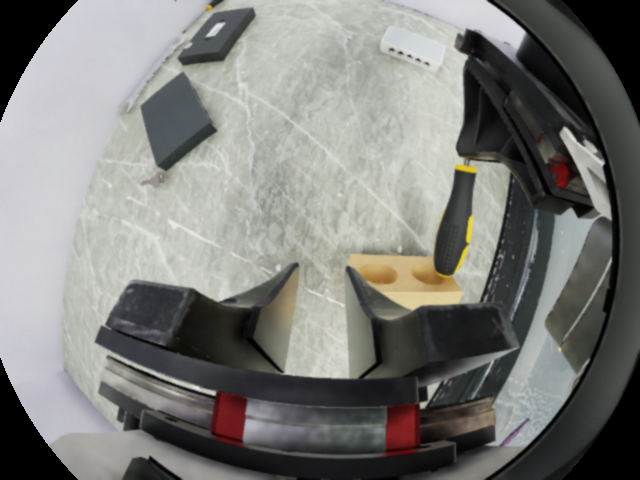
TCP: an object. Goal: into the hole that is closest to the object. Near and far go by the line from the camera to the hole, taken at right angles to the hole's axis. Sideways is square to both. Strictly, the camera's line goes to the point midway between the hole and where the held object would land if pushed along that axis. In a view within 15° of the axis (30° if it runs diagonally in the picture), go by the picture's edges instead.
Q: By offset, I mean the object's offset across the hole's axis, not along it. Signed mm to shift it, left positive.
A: 13.7 mm
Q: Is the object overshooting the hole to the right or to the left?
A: right
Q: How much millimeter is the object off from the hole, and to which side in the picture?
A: 13.7 mm to the right
